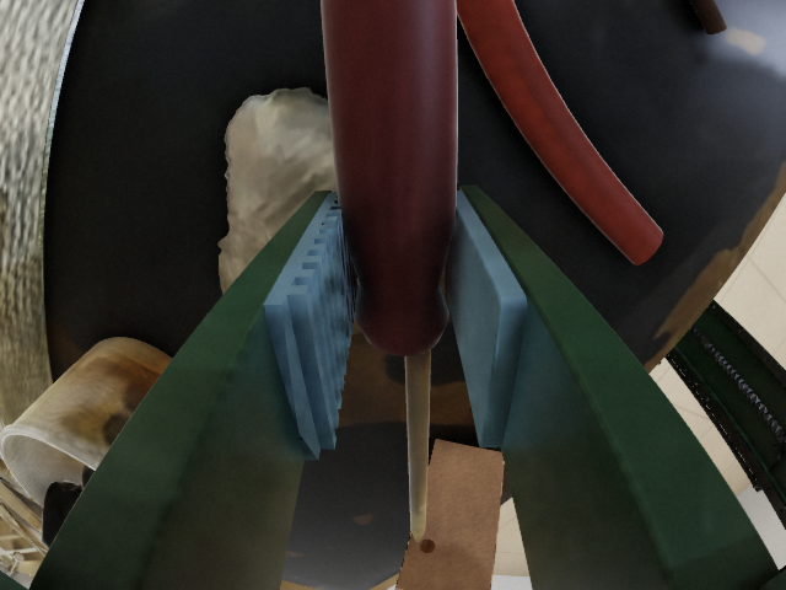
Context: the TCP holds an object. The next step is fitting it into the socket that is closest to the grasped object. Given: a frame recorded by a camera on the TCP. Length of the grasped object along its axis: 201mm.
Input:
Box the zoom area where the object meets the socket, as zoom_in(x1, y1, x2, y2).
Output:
zoom_in(360, 460, 490, 590)
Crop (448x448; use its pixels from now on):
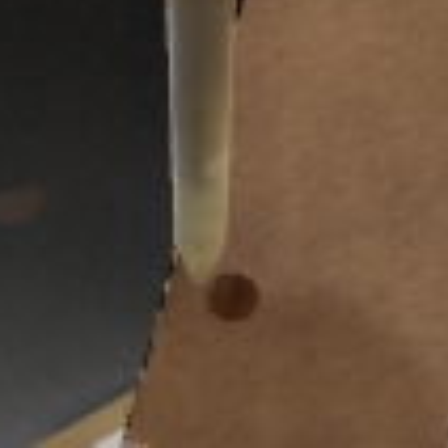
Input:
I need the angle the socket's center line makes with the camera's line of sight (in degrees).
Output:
26.6 deg
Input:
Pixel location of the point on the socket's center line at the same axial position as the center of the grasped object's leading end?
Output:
(238, 279)
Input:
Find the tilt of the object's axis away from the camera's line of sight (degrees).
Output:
22.4 deg
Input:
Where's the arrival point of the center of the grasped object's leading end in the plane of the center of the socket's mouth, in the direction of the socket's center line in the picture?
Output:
(194, 294)
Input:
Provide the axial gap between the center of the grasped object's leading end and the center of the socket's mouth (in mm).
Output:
5 mm
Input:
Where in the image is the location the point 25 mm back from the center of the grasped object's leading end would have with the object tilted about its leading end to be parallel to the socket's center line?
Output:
(230, 183)
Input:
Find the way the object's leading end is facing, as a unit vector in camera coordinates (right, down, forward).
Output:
[0.05, 0.84, 0.54]
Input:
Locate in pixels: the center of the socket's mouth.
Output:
(231, 296)
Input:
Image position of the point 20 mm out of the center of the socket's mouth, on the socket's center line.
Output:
(258, 228)
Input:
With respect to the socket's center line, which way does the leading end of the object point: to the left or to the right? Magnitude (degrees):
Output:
Right, 6.7 deg
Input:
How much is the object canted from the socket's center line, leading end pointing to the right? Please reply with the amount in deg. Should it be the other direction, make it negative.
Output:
6.7
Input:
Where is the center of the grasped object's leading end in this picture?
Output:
(199, 276)
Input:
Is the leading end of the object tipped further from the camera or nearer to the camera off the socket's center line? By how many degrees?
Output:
Further, 5.8 deg
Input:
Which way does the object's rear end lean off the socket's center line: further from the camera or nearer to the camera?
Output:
Nearer
